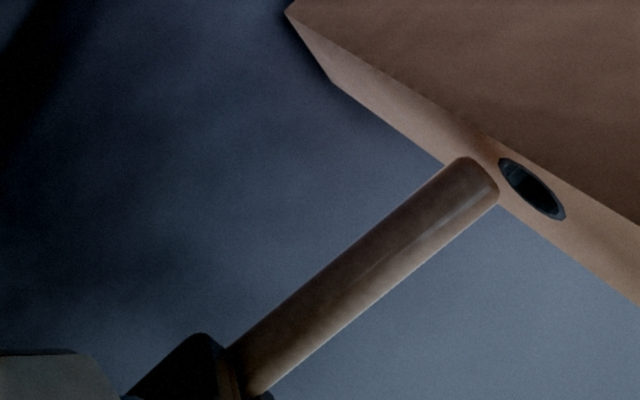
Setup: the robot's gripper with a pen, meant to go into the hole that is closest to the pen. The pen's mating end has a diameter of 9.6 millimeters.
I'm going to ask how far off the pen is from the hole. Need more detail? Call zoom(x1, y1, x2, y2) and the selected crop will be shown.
zoom(280, 50, 560, 330)
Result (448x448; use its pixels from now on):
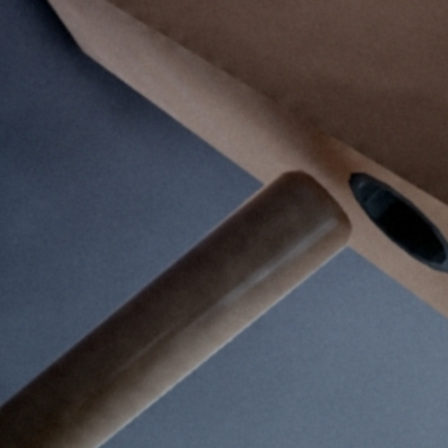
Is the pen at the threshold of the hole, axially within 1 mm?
no
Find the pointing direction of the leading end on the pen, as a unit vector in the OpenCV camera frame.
[0.76, -0.64, -0.07]
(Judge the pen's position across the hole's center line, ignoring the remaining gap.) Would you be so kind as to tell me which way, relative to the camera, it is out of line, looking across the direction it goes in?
Away from the camera
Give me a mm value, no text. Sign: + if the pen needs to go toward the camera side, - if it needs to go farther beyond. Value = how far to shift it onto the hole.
1.1
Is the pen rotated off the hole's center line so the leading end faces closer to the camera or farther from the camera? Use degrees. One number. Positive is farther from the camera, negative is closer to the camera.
-2
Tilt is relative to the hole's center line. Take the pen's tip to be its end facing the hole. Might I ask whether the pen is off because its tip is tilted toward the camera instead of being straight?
Yes
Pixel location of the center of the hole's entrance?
(400,222)
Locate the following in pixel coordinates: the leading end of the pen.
(323,200)
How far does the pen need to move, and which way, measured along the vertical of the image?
6.4 mm toward the bottom
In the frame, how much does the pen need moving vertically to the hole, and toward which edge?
6.4 mm, toward the bottom edge
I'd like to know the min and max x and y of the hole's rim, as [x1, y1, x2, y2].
[357, 182, 446, 263]
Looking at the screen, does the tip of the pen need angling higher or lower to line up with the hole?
Higher
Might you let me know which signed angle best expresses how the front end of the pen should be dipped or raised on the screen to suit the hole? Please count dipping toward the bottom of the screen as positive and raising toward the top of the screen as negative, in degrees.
-3°
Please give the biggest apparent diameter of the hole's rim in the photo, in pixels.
115 px
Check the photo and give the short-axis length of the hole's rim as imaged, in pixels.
34 px
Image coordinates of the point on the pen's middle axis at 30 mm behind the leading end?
(89,391)
